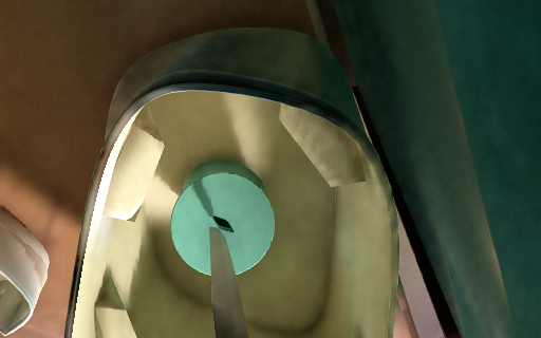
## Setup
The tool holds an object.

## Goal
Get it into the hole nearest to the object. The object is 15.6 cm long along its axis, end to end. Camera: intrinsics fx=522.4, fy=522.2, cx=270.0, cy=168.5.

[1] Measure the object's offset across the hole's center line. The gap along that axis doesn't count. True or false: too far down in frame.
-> True
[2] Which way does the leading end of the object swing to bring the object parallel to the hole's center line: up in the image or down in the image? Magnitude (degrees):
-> 8 deg down
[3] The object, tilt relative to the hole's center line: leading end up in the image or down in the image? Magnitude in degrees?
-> 8 deg up
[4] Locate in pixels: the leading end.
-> (217, 230)
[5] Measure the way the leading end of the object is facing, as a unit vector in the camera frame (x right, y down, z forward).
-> [-0.13, -0.13, 0.98]
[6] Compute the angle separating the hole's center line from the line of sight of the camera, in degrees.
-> 6
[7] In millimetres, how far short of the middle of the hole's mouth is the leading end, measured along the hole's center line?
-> Unclear from nearly end-on: roughly 0 to 23 mm. A look from the side would settle it.
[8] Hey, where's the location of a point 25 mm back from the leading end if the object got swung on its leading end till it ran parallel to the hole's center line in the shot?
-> (219, 236)
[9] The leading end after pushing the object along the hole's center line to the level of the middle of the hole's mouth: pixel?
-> (216, 229)
